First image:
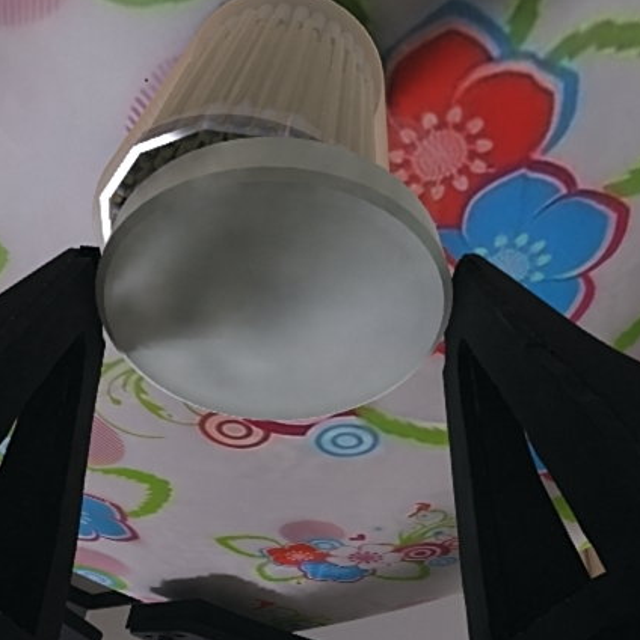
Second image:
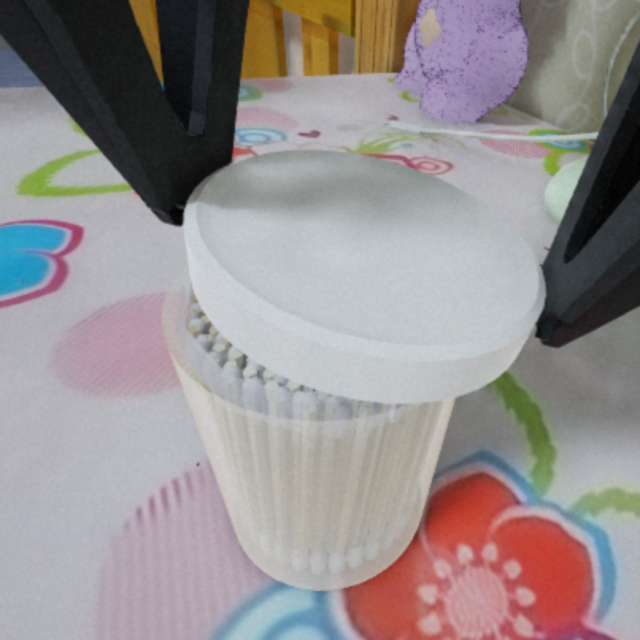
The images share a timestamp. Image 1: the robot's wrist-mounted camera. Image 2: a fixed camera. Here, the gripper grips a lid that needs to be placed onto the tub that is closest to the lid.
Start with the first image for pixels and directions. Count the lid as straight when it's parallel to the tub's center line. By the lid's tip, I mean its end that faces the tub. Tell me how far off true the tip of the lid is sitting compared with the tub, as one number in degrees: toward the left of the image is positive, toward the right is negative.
6°
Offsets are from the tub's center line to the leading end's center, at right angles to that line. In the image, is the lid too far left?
No
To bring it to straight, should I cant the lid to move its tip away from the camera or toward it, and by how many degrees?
Tip toward the camera, 2°
